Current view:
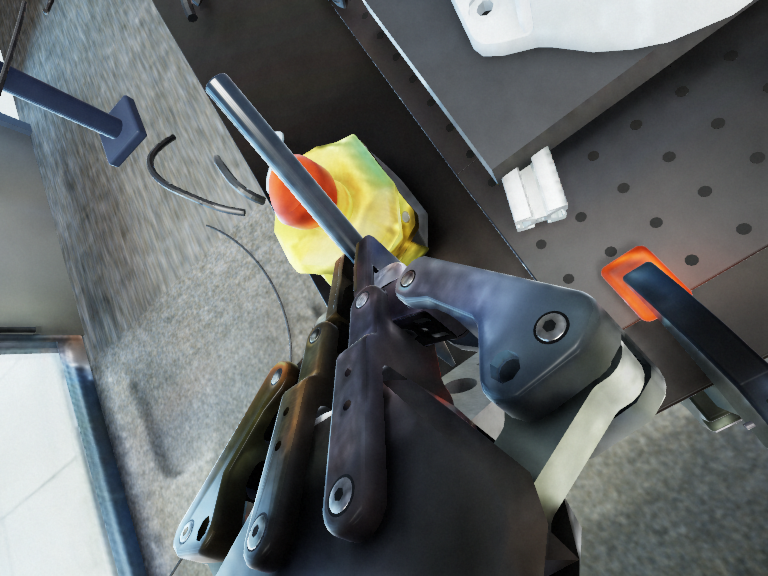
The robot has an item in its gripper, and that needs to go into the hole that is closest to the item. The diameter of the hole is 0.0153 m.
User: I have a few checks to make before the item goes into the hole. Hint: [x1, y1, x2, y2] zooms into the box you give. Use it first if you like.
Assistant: [400, 320, 500, 420]
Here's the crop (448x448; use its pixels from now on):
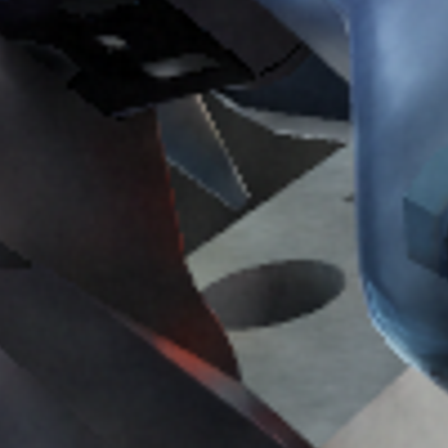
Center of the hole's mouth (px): (266, 293)
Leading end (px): (241, 202)
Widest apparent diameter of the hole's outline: 162 px
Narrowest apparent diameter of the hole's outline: 62 px
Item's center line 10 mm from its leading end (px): (177, 125)
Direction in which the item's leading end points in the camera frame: [0.64, 0.75, 0.16]
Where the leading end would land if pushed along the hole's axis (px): (266, 292)
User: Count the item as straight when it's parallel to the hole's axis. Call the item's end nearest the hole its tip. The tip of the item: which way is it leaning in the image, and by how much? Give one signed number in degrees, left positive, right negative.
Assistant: -23°
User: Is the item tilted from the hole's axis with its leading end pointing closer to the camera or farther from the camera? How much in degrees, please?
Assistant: 7° farther
